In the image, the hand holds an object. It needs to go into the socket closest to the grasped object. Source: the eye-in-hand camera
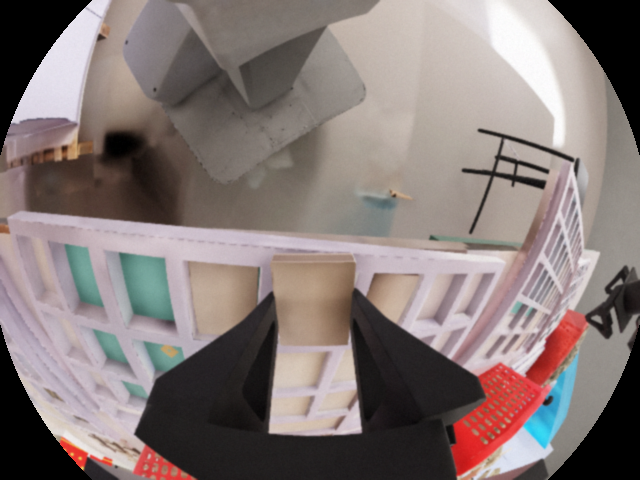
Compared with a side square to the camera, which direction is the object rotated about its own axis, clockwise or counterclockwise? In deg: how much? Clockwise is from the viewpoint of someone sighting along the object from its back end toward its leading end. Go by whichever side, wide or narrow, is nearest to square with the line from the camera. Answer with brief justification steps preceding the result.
Across its leading end, its midline runs from (278, 298) to (349, 298)
Square to the camera, that would run from (278, 297) to (349, 298)
So it's rolled about 1° counterclockwise
So: counterclockwise, 1°

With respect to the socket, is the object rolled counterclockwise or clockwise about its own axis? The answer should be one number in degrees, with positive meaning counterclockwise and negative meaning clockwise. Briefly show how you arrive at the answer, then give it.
Across its leading end, its midline runs from (278, 298) to (349, 298)
Matched to the socket, that would run from (278, 292) to (348, 303)
So it's rolled about 11° counterclockwise
So: +11

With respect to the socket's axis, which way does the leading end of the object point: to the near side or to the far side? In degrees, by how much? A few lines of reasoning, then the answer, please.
Leading end at (313, 298)
10 mm back along its center line: (313, 310)
If it were straight, that would be at (318, 310)
The difference has a component of 1.4 px to the near side
At about 1.49 px/mm, that's 1.4 / 1.49 = 0.9 mm
Its back end leans asin(0.9 / 10) = 5° that way, so its leading end points to the far side
So: far side, 5°

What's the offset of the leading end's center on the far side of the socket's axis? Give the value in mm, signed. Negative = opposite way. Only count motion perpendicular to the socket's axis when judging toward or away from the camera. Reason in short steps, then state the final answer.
Leading end at (313, 298), socket at (316, 312)
Gap along the axis ≈ 6.9 mm
Pushed straight in, it lands at (310, 291)
Its miss has a component of 21.3 px to the near side
Scale that way ≈ 1.33 px/mm
Offset = 21.3 / 1.33 = 16.0 mm
So: -16.0

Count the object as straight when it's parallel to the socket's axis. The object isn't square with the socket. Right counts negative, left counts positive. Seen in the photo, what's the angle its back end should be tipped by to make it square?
-12°

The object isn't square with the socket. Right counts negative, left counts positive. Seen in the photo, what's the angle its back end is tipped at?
12°
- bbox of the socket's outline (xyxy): [277, 268, 360, 344]
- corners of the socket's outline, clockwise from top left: (288, 268), (360, 272), (336, 342), (277, 344)
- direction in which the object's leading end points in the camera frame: [-0.02, -0.36, 0.93]
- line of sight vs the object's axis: 36°
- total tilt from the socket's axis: 13°
